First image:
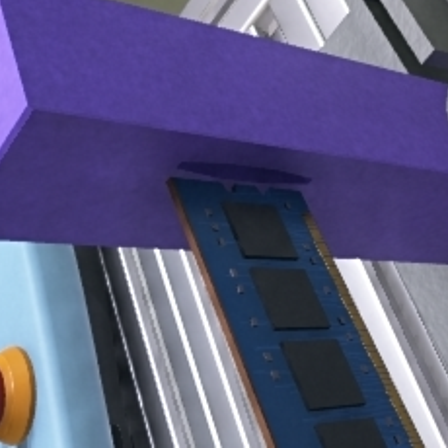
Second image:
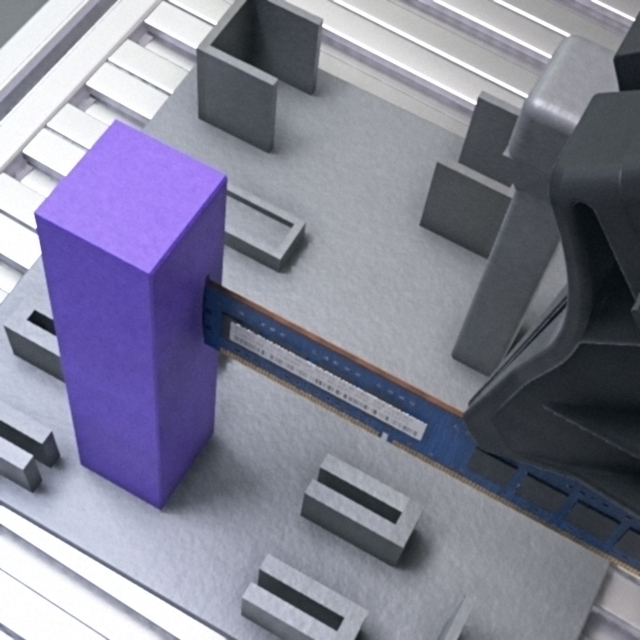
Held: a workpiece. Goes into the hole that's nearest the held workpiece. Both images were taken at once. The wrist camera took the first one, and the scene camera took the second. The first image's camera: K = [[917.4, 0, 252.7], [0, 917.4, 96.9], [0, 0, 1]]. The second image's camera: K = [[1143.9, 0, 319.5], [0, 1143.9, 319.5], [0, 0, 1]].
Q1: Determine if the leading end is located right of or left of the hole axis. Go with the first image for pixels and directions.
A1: Left
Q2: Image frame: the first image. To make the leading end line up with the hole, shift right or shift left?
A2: Right
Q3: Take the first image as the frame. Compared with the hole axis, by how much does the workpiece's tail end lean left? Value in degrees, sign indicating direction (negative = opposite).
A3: -1
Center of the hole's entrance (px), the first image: (248, 174)
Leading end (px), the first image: (236, 186)
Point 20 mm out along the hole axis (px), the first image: (289, 267)
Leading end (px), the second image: (206, 312)
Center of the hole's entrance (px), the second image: (206, 307)
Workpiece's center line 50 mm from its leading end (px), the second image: (377, 403)
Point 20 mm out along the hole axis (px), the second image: (272, 343)
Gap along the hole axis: 1.4 mm
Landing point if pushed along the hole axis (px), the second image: (201, 310)
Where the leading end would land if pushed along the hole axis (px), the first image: (234, 180)
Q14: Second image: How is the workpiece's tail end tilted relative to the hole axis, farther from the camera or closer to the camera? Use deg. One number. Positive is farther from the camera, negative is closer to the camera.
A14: 1
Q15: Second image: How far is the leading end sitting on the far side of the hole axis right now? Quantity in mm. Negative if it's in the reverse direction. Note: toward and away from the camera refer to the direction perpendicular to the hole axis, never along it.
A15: -2.6
